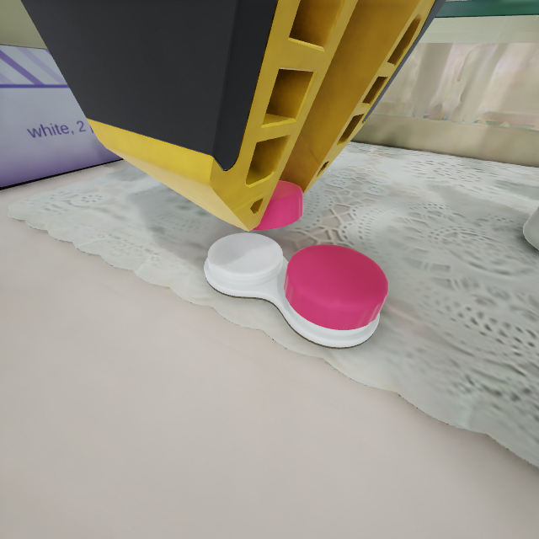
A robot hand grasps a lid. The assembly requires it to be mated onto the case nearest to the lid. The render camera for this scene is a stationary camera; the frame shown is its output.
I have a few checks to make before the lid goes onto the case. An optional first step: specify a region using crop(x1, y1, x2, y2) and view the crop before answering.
crop(140, 120, 340, 320)
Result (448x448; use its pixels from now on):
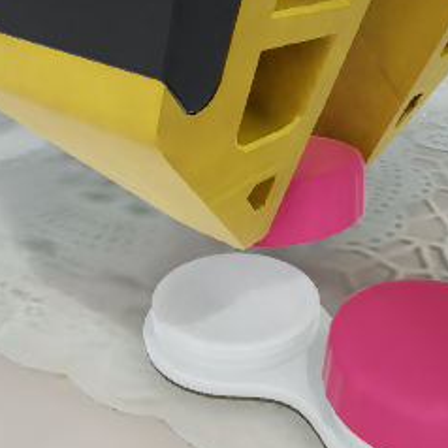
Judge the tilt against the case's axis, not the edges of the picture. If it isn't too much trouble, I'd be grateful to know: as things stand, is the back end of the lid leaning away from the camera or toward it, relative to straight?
Away
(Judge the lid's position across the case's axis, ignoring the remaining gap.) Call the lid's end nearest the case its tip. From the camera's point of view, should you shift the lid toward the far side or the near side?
The near side
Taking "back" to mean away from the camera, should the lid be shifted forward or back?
forward
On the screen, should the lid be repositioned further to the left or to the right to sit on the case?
It should be repositioned further to the left.
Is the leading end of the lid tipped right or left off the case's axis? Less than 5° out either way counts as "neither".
Right
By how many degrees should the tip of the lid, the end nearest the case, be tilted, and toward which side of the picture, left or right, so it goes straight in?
6° to the left
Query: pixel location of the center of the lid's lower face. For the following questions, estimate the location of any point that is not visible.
(279, 209)
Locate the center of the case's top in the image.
(236, 294)
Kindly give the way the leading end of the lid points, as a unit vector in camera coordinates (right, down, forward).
[0.07, 0.81, 0.58]
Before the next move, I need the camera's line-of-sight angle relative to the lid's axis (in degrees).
68°
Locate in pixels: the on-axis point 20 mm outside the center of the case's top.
(233, 170)
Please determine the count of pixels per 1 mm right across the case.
6.4
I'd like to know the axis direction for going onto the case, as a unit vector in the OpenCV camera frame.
[-0.04, 0.77, 0.63]
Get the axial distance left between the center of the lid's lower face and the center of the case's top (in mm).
8.6 mm
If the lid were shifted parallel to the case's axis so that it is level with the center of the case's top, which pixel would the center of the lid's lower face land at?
(277, 254)
